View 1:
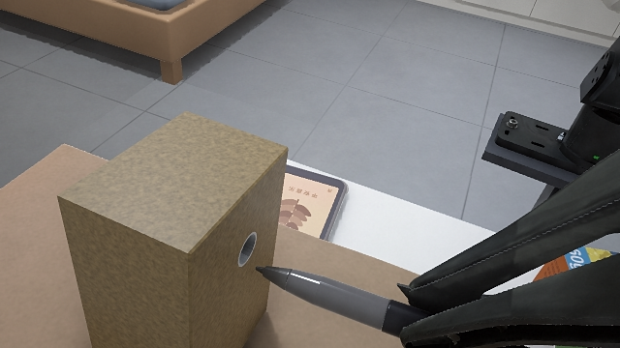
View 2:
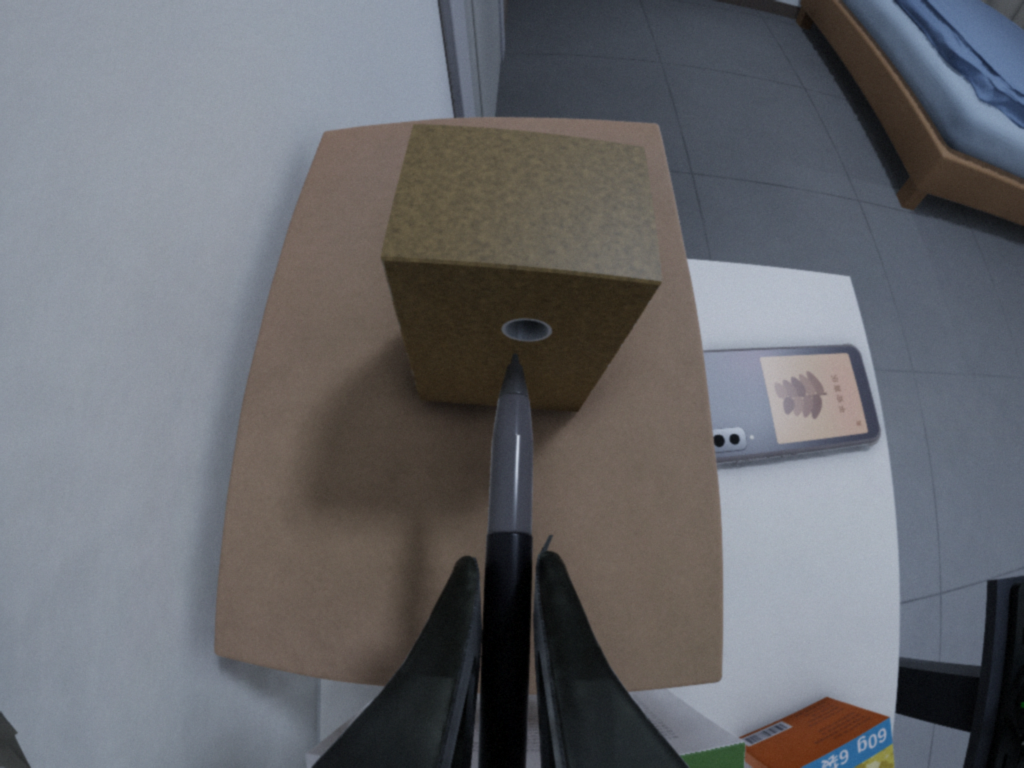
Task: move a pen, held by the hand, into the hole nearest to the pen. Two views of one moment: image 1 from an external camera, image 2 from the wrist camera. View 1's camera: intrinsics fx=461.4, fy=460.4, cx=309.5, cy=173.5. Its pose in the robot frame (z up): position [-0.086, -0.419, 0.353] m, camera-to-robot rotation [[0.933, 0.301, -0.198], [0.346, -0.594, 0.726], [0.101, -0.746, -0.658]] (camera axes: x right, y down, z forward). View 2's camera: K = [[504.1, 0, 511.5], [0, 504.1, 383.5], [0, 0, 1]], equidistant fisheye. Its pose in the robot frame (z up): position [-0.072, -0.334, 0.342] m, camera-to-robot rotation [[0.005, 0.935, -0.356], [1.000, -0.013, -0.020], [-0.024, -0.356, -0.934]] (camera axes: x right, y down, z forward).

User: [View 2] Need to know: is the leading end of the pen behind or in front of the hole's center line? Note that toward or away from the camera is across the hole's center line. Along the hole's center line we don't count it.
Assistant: Behind
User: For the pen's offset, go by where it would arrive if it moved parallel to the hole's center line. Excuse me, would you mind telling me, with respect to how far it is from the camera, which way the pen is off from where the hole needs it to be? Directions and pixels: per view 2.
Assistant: Too far from the camera
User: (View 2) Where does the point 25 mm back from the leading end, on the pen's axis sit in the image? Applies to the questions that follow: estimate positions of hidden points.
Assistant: (512, 453)
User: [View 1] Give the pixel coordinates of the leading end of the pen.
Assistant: (255, 267)
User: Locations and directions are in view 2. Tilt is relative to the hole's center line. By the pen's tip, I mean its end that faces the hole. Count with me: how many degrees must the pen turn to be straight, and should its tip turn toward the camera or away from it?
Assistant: 4 degrees, toward the camera.
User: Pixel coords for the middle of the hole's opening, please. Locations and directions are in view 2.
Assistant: (526, 330)
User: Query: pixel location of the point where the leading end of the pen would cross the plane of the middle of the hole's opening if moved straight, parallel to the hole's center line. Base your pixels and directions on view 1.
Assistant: (243, 262)
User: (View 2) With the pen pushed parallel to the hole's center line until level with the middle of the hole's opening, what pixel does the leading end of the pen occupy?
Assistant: (516, 337)
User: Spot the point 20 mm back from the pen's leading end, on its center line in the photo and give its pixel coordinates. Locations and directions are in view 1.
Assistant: (313, 288)
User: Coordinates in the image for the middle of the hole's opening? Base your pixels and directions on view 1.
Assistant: (247, 249)
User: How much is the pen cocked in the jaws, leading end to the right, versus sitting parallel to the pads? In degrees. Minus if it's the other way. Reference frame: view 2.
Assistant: 1
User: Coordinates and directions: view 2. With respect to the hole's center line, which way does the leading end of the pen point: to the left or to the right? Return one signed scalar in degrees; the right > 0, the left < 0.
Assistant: -1
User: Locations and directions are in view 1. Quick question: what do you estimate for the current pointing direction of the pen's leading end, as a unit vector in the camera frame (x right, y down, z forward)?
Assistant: [-0.93, -0.27, 0.26]
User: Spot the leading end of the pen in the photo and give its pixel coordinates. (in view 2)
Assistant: (515, 353)
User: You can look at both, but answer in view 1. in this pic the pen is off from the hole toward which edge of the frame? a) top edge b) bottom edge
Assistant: b
